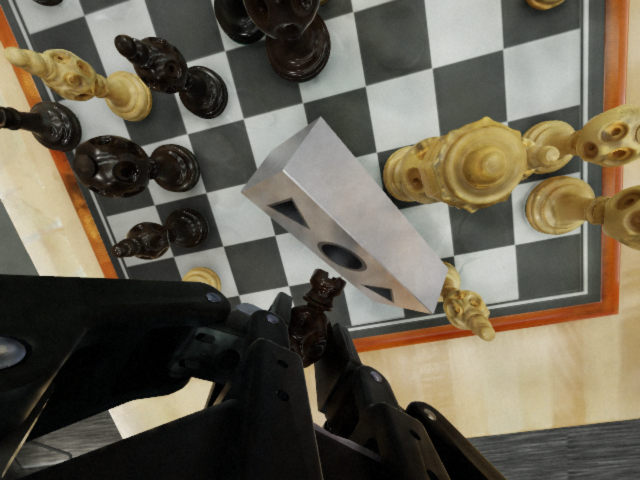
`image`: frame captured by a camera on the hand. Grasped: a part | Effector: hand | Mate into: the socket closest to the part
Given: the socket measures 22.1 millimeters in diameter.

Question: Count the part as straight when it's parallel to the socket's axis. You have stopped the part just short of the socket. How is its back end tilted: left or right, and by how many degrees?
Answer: Right, 3°
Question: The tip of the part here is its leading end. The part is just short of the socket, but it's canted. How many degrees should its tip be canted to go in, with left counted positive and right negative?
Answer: -3°
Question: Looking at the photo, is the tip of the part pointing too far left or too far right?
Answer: It's pointing too far left.
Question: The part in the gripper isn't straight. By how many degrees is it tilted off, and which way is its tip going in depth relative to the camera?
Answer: 11°, tip toward the camera
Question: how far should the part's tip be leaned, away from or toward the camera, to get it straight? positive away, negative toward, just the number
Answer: +11°
